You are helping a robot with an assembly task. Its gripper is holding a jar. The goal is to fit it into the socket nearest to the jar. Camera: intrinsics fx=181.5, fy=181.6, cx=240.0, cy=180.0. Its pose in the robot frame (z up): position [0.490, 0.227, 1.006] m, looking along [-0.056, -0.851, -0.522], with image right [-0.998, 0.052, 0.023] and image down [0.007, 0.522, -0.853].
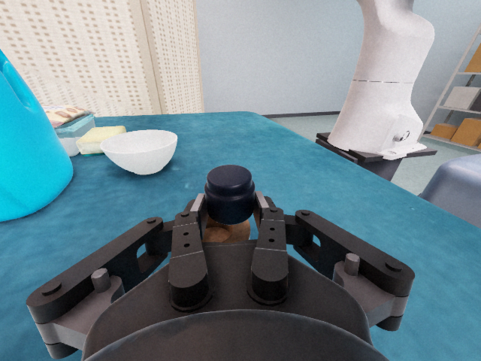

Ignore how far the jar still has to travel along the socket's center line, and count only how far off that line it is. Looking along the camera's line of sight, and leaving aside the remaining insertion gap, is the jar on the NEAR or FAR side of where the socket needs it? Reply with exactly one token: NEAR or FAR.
NEAR
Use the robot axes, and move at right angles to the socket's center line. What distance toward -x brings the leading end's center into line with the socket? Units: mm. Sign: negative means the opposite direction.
-18.1
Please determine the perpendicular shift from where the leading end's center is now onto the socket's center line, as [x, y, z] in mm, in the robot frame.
[18.1, -4.8, 0.0]
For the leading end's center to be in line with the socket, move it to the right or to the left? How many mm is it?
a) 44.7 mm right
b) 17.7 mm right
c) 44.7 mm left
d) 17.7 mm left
d
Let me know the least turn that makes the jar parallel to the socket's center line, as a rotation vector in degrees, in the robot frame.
[1, -1, 0]
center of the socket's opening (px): x=211, y=227
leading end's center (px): x=230, y=208
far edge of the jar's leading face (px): x=229, y=195
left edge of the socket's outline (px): x=190, y=228
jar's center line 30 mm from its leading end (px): x=229, y=179
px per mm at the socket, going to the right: 1.1
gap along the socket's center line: 26.4 mm
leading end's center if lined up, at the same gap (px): x=210, y=205
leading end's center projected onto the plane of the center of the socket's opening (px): x=230, y=230
